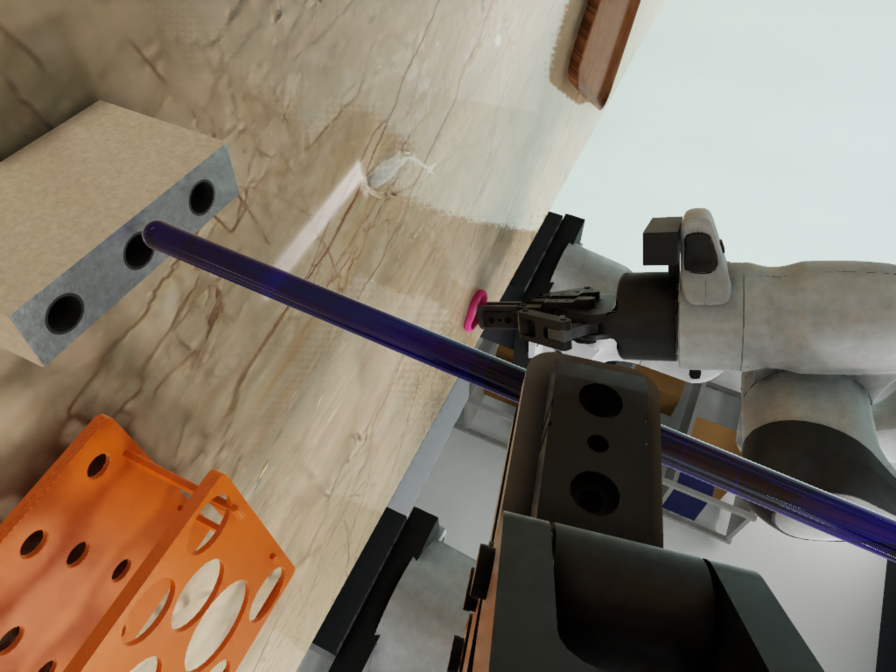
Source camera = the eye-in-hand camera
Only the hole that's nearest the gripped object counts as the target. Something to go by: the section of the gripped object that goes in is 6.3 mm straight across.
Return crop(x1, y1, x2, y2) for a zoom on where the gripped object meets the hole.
crop(100, 140, 260, 300)
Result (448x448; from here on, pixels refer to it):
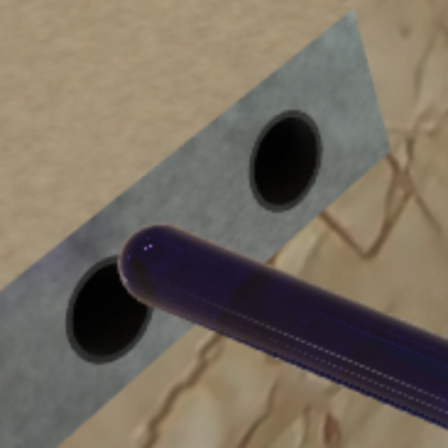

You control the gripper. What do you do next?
Shift the gripped object 4.7 mm down in the image and 2.8 mm away from the camera. Then guide it straight in.
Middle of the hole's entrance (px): [111, 309]
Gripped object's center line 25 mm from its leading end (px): [401, 364]
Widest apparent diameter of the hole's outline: 98 px
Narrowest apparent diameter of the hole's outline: 71 px
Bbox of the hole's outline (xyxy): [72, 262, 148, 356]
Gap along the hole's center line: 2.3 mm
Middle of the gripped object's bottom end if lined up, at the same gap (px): [134, 319]
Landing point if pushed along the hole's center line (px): [109, 244]
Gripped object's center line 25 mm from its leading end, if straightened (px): [401, 357]
